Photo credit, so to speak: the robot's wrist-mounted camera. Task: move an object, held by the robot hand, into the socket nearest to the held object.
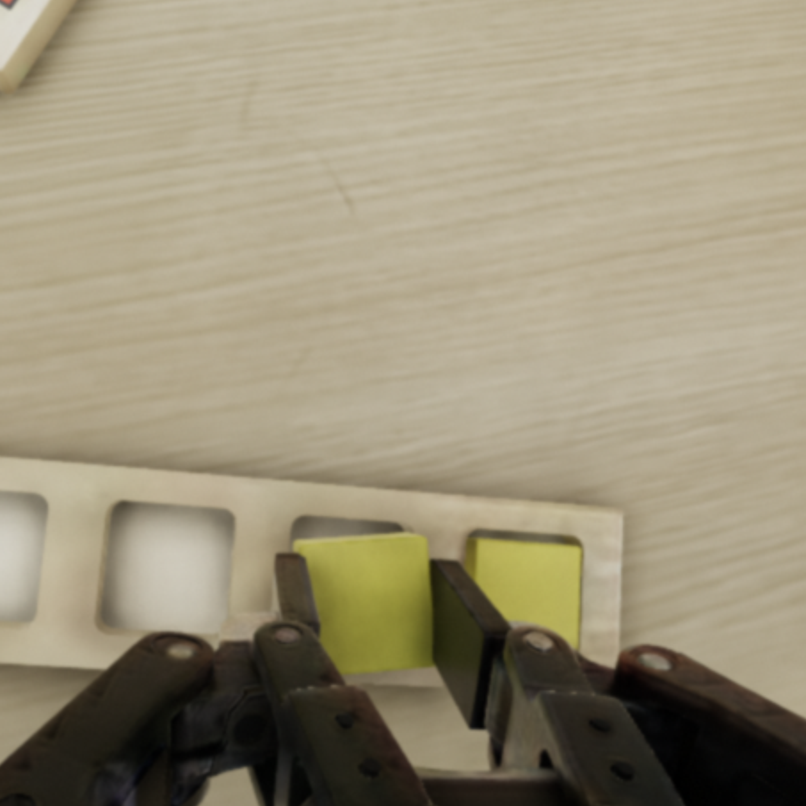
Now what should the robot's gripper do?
Roll the object 8° clockwise, as seen from its rear end. Then guide it straight in.
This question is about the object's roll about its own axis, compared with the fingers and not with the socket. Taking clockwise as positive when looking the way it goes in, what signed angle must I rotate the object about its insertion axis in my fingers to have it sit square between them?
6°
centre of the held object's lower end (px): (355, 595)
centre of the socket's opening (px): (349, 583)
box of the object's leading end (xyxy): [292, 531, 417, 661]
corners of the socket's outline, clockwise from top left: (291, 513), (415, 523), (407, 653), (281, 645)
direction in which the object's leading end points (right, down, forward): [-0.09, 0.09, 0.99]
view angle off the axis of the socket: 14°
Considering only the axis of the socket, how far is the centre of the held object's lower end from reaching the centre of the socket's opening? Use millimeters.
Hard to tell when looking along the axis: roughly 6 to 26 mm. A look from the side would help.
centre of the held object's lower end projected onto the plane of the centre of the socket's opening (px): (343, 587)
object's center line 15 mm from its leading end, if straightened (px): (368, 604)
